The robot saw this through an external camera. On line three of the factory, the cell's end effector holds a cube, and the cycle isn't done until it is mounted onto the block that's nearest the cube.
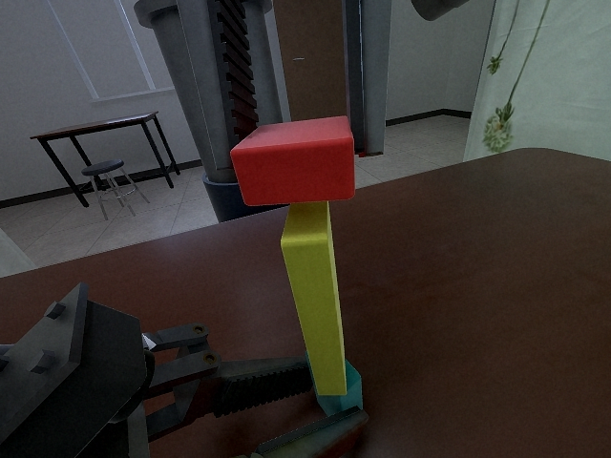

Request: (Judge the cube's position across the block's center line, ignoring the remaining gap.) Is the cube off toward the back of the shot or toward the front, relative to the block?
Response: Toward the back
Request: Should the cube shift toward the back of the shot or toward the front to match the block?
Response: Toward the front
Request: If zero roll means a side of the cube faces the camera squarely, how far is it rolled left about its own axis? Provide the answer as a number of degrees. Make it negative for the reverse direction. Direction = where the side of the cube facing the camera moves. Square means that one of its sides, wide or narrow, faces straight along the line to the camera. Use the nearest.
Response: 9.4
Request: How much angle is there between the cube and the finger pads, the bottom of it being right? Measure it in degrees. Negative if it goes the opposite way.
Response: 0.0
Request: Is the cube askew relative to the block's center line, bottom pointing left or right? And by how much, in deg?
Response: 0.6° left
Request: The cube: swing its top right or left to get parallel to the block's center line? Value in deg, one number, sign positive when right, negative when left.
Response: -0.6
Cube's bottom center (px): [303, 182]
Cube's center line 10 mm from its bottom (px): [299, 149]
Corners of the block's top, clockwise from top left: [291, 196], [327, 192], [328, 237], [278, 241]
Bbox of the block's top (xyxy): [278, 192, 328, 241]
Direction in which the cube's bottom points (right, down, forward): [0.13, 0.83, 0.54]
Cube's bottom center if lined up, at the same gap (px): [302, 186]
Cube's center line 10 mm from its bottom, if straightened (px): [298, 149]
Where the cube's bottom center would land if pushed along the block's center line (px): [307, 208]
